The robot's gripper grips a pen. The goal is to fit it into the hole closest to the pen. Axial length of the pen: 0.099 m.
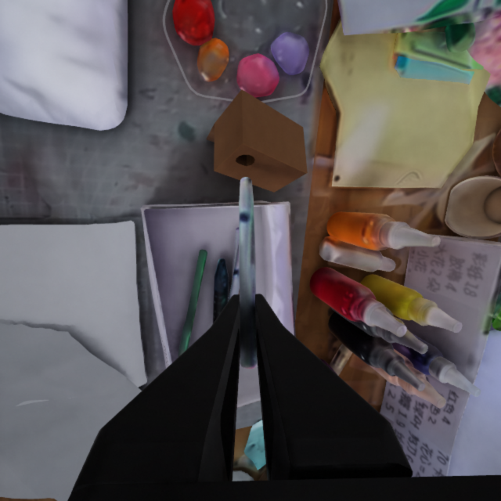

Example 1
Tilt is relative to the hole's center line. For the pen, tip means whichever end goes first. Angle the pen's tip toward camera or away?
toward
